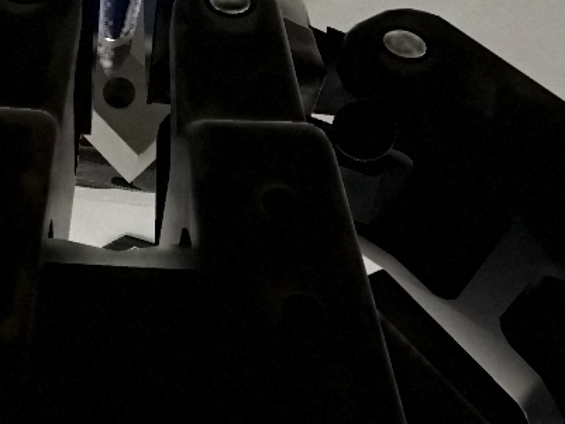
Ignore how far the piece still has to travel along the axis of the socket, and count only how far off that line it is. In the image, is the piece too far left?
Yes
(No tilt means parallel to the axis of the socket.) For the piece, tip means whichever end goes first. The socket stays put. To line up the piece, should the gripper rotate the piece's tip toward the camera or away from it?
Rotate the tip 5° toward the camera.
